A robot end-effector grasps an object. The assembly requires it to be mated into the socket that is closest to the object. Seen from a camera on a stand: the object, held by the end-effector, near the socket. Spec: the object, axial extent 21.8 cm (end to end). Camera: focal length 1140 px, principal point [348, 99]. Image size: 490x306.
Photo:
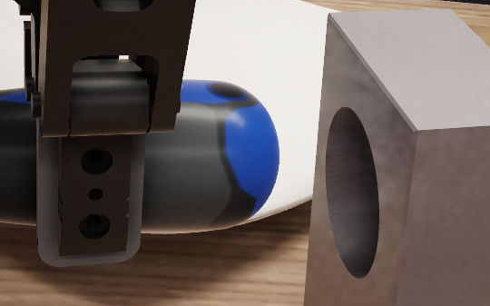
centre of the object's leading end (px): [274, 154]
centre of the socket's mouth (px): [350, 192]
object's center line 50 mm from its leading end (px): [69, 155]
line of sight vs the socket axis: 73°
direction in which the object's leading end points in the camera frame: [0.93, 0.01, 0.36]
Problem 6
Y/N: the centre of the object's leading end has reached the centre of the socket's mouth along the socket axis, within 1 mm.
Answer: no
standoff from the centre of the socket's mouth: 17.0 mm
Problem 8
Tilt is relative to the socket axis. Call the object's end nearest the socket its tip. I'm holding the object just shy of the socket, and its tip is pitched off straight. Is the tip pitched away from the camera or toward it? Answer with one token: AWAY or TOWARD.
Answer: AWAY
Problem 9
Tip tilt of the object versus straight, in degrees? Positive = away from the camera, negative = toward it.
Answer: +4°
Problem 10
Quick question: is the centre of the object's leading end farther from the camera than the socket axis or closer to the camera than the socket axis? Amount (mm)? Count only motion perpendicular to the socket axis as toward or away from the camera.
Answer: farther, 6.0 mm
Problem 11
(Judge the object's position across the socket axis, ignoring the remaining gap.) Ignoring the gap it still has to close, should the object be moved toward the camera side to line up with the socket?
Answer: Yes
